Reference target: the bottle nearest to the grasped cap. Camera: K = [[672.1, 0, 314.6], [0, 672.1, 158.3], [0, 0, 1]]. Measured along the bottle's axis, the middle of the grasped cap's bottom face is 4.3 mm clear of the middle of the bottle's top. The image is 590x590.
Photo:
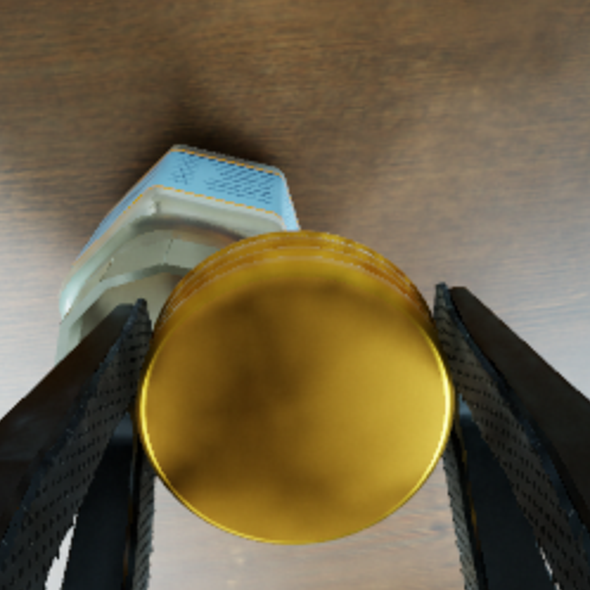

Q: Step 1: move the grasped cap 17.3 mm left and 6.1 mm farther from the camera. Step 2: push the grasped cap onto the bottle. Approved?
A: No. Swing the grasped cap's rear end 4 degrees farther from the camera, pivoting on its leading end. Then make that move, and guide it straight on.
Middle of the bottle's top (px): (173, 371)
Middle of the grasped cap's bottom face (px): (295, 366)
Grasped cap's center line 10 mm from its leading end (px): (296, 408)
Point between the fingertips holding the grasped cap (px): (294, 332)
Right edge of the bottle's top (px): (291, 384)
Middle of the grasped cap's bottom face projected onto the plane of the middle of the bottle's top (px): (295, 348)
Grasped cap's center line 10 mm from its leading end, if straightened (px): (296, 414)
